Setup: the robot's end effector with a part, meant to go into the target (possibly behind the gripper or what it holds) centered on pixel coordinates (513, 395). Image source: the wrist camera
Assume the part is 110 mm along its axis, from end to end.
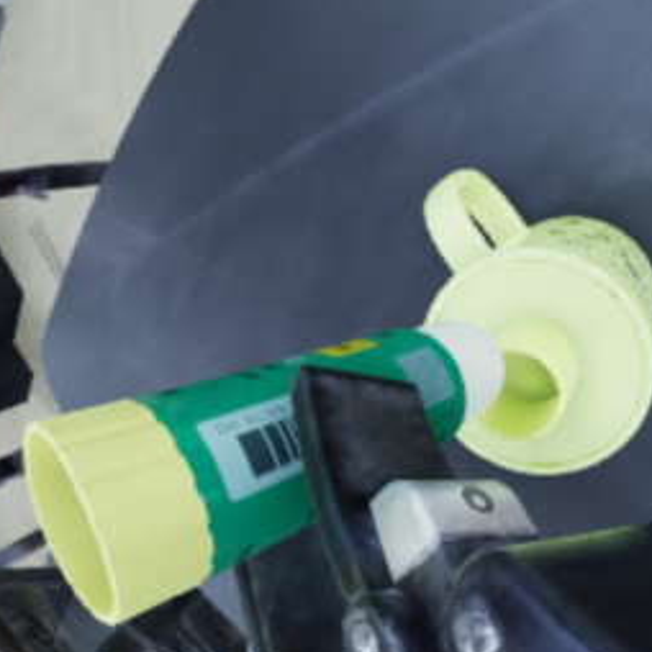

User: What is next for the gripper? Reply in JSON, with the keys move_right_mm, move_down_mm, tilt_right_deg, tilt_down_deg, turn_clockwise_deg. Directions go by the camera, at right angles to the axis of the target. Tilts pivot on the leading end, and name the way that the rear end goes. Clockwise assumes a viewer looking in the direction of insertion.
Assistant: {"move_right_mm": 10.5, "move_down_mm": 12.9, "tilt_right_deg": 11, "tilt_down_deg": 4, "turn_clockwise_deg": 0}
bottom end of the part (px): (464, 365)
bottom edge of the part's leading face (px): (462, 408)
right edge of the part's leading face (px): (505, 373)
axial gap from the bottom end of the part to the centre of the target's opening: 13.5 mm
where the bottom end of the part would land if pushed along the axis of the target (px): (479, 350)
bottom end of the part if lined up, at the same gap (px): (500, 413)
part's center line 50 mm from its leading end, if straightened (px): (380, 448)
